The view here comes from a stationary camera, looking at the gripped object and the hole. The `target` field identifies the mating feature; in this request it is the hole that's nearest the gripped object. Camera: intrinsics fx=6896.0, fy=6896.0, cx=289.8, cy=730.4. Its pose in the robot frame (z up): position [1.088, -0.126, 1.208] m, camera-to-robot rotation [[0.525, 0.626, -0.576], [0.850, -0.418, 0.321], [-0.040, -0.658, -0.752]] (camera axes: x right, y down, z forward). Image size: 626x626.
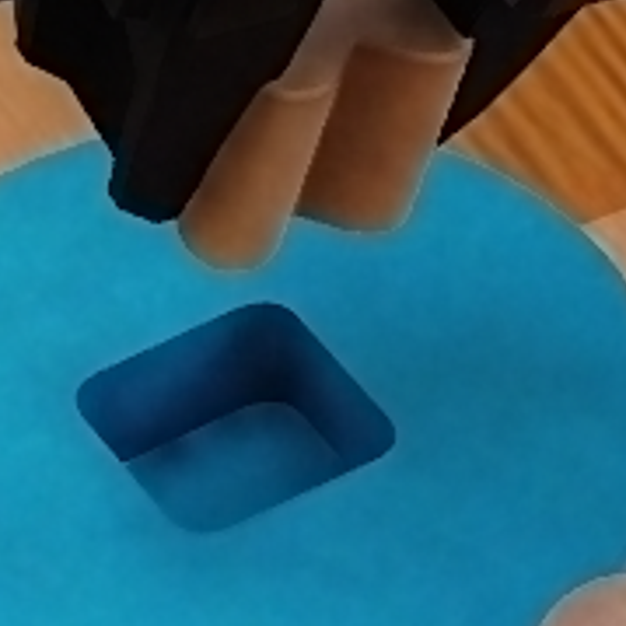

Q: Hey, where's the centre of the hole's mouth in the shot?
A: (234, 416)

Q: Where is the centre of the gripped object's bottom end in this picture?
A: (248, 162)

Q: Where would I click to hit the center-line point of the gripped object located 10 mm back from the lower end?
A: (273, 91)

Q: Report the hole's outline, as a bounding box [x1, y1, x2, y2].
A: [59, 289, 410, 547]

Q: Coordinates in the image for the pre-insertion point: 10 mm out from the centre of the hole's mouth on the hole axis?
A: (229, 349)

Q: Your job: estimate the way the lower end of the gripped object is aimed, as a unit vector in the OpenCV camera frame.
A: [-0.25, 0.64, 0.73]

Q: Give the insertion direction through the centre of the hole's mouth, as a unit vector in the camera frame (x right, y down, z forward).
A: [0.04, 0.66, 0.75]

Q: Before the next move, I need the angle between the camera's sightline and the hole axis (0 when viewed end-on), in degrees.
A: 44

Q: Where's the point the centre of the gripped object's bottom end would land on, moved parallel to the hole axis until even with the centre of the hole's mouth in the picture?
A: (264, 428)

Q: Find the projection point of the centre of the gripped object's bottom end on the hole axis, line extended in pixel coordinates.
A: (216, 149)

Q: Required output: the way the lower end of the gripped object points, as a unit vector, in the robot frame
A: [-0.15, -0.25, -0.96]

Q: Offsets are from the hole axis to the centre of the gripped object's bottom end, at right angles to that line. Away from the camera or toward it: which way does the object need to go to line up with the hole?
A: away

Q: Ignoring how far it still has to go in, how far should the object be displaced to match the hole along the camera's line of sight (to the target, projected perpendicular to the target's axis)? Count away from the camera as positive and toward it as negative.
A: +2.1 mm

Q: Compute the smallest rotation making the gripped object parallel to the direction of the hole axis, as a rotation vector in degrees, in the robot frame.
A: [14, -9, 0]

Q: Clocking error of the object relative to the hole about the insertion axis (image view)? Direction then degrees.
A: CCW 2 deg

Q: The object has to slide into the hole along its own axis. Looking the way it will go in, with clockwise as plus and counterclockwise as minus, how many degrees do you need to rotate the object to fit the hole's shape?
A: +2°

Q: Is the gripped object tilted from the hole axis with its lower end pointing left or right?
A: left

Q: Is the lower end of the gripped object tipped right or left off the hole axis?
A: left

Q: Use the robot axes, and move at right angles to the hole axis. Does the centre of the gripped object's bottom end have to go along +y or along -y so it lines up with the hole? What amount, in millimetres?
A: 1.7 mm -y

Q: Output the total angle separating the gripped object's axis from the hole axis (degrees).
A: 17
